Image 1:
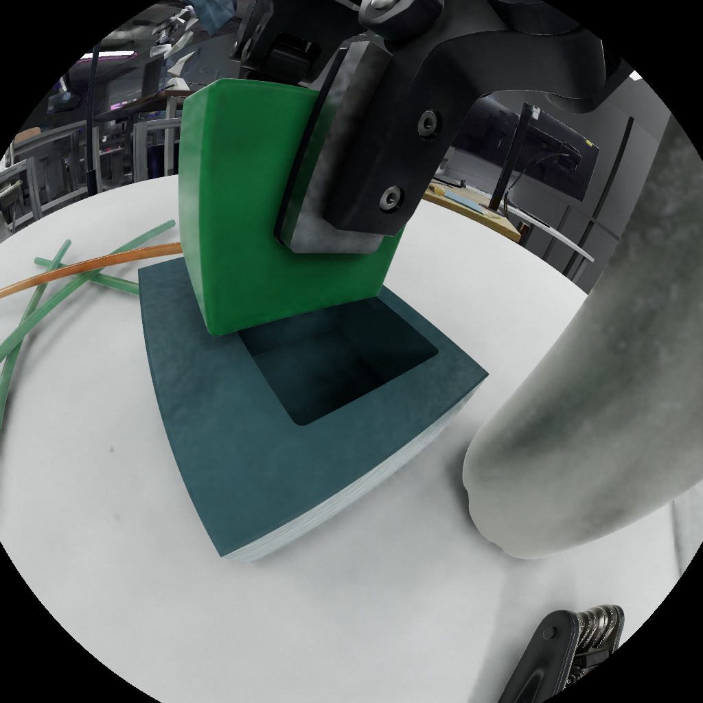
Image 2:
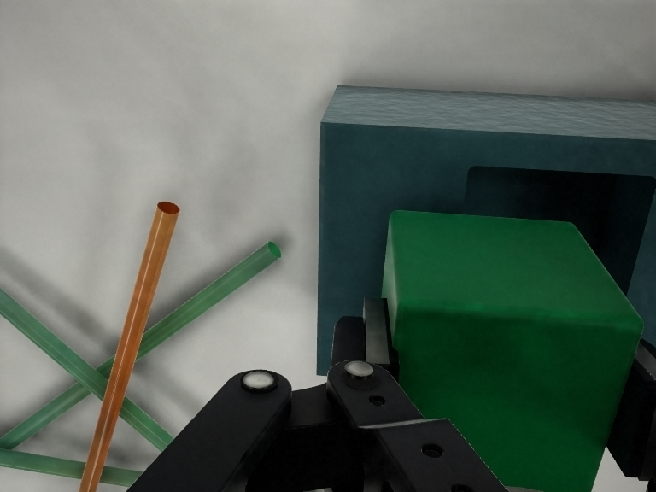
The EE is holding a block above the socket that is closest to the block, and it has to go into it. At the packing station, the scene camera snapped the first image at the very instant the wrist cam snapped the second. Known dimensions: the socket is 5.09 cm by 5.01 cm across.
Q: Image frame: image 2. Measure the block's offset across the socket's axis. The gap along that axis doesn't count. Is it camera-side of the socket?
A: No.
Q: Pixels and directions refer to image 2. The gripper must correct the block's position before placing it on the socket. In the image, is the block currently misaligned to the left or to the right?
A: To the left
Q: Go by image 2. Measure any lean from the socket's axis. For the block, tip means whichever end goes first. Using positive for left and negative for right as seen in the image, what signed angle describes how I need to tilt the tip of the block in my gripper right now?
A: -4°
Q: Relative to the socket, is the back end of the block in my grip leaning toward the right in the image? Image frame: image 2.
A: Yes
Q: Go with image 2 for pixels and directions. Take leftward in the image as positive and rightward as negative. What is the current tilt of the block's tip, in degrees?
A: 4°
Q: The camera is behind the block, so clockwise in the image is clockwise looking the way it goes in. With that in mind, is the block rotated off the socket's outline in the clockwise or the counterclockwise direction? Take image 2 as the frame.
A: It's rotated off in the clockwise direction.
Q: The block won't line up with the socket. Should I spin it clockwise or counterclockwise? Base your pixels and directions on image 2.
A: Spin it 2° counterclockwise.
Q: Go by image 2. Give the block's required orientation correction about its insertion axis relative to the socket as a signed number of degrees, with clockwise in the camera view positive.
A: -2°
